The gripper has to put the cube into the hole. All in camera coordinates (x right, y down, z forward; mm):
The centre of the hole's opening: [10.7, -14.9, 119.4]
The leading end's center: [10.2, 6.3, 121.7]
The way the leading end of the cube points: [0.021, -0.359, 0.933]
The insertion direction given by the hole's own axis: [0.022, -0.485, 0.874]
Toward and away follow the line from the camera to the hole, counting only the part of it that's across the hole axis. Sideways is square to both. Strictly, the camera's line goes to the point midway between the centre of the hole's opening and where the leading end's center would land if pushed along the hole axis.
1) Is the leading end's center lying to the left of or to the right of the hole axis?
Left
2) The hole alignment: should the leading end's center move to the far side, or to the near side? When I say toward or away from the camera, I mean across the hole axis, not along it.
Near side
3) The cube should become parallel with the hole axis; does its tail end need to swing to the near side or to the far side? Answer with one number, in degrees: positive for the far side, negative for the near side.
8
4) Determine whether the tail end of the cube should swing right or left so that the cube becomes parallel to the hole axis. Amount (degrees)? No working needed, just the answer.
Left, 1°
